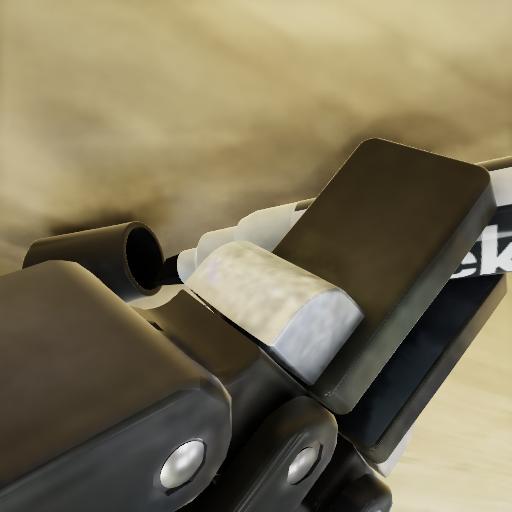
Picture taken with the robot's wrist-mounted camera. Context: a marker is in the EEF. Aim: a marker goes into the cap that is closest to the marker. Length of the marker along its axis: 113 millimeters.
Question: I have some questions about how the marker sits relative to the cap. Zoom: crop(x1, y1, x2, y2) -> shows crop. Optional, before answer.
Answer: crop(50, 200, 240, 390)
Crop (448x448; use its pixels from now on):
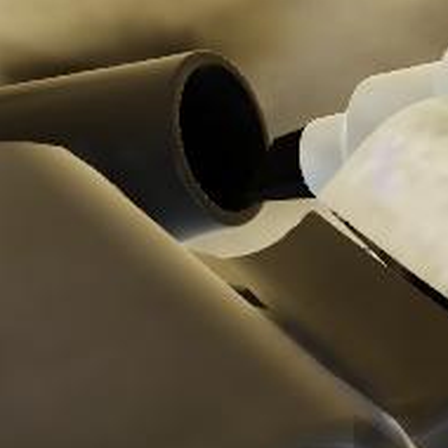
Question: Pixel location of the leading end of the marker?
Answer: (251, 182)
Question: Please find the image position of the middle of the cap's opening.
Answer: (224, 137)
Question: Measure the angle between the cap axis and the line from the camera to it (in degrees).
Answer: 58.8 deg
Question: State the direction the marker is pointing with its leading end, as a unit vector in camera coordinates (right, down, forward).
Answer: [-0.91, 0.15, 0.40]
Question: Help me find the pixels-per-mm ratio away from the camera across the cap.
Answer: 6.2
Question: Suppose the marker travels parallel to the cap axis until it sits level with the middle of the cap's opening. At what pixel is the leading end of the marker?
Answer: (223, 188)
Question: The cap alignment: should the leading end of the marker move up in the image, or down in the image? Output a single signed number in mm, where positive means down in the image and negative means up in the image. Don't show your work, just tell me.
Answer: -4
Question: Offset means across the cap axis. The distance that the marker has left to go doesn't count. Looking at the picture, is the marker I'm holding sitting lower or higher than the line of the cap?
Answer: lower
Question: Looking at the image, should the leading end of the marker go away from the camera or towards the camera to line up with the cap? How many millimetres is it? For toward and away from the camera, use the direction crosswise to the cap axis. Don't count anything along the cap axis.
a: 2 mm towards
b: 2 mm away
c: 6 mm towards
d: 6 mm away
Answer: b
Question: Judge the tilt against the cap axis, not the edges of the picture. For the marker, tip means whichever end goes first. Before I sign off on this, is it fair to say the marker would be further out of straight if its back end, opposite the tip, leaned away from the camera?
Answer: No
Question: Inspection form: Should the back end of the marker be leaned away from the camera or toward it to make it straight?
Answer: The back end should be leaned 3.4° away from the camera.
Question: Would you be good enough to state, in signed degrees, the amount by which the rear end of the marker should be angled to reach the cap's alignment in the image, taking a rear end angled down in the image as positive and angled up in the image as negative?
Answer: -2.9°
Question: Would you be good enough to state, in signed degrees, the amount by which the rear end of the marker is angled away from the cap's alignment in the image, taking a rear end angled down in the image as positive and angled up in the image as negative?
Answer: +2.9°
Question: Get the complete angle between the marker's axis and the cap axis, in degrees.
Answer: 4.5 deg
